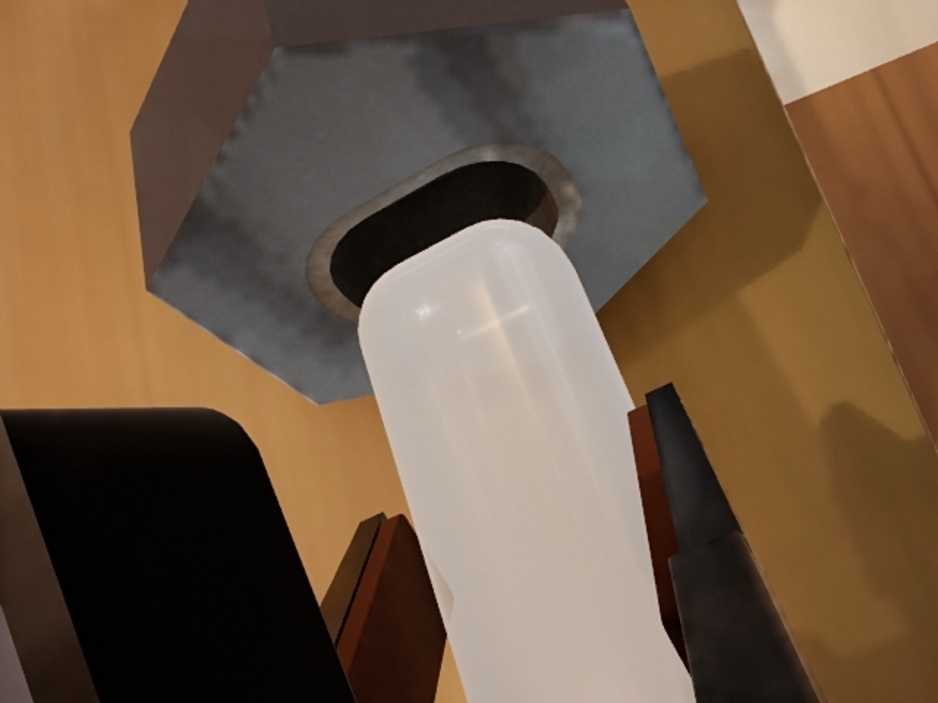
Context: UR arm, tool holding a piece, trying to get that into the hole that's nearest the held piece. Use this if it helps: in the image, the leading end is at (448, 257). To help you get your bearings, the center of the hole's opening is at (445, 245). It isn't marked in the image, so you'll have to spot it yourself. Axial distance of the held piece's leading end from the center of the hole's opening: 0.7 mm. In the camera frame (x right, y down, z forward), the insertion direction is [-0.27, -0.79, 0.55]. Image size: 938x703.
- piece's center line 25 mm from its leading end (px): (500, 396)
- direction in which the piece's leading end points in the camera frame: [-0.31, -0.85, 0.43]
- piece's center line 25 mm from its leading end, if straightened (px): (493, 387)
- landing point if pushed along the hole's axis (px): (447, 253)
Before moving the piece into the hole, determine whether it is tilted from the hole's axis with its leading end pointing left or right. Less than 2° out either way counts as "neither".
neither
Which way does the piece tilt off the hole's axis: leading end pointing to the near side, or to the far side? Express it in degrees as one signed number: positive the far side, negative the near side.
-8
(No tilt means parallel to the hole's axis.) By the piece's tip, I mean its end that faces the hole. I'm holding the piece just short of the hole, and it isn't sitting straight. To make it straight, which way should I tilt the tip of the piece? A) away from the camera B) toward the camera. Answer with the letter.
A
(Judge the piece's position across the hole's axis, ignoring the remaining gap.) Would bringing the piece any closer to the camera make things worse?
No
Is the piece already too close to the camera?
No
